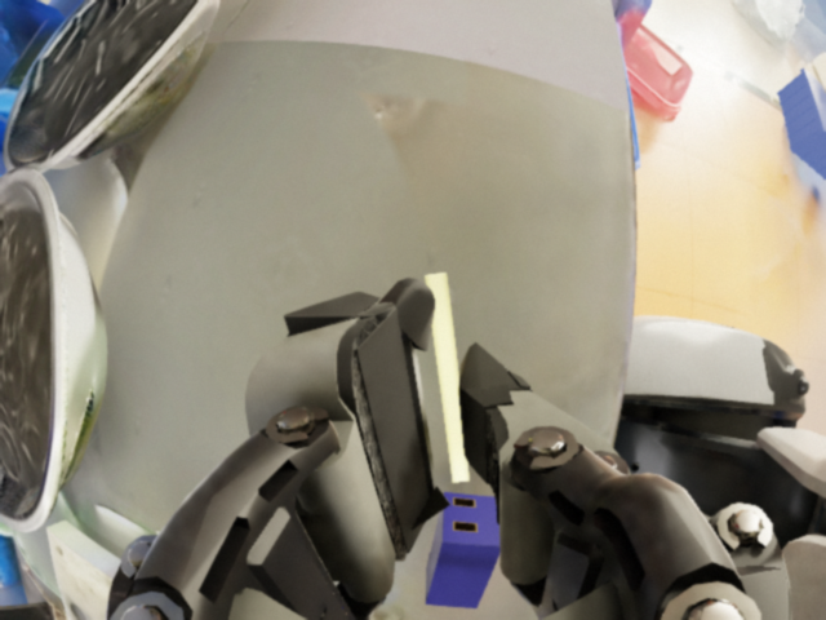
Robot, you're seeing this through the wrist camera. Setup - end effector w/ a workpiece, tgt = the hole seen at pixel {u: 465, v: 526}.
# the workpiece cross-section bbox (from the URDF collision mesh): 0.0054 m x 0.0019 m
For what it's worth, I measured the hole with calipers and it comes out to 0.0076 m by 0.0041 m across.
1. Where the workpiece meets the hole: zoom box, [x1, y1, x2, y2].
[350, 360, 560, 570]
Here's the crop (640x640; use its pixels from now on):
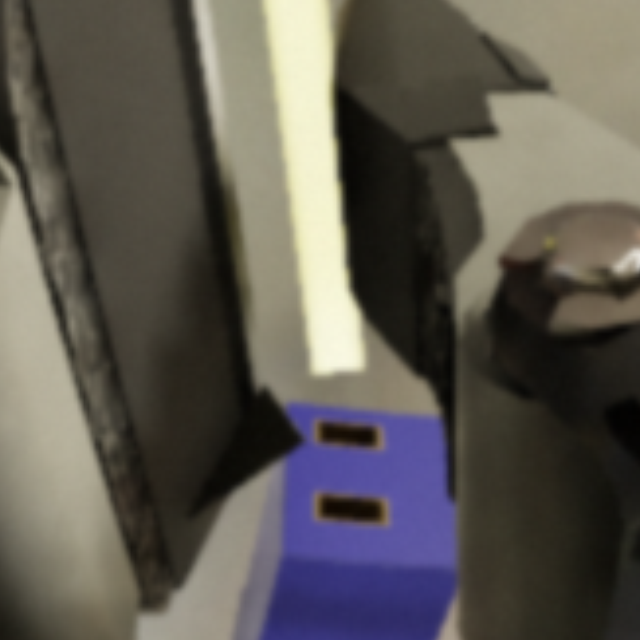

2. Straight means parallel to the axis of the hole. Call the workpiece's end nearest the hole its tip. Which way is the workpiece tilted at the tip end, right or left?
Right

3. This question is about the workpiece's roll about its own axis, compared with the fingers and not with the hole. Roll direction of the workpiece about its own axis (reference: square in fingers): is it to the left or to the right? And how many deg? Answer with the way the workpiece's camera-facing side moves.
Hard to tell from this view: somewhere between 16.0 degrees left and 14.0 degrees right. A closer look or another angle would help.

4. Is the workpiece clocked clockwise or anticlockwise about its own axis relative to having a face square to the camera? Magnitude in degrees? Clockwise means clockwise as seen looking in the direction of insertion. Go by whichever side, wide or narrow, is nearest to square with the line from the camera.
Can't tell exactly from this view: somewhere between 14.0 degrees clockwise and 17.0 degrees anticlockwise. A closer look or another angle would help.

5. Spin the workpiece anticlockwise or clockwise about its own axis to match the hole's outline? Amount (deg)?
Can't tell exactly from this view: somewhere between 25.0 degrees clockwise and 5.0 degrees anticlockwise. I'd look again from closer, or from another side.

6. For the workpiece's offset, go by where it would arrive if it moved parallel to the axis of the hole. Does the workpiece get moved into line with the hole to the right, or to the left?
right

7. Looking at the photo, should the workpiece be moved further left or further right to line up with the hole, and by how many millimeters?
Further right, 5.4 mm

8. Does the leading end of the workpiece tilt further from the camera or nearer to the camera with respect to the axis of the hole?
further

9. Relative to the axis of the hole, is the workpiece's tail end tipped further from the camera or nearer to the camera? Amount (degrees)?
8.3 degrees nearer

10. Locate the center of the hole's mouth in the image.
(351, 509)

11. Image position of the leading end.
(338, 365)

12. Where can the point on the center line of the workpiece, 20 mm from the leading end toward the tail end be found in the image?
(321, 215)

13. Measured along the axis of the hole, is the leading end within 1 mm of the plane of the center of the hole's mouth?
no

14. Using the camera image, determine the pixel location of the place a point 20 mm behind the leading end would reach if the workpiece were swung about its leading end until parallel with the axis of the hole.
(373, 205)

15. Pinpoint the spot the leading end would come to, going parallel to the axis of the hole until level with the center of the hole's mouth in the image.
(303, 506)
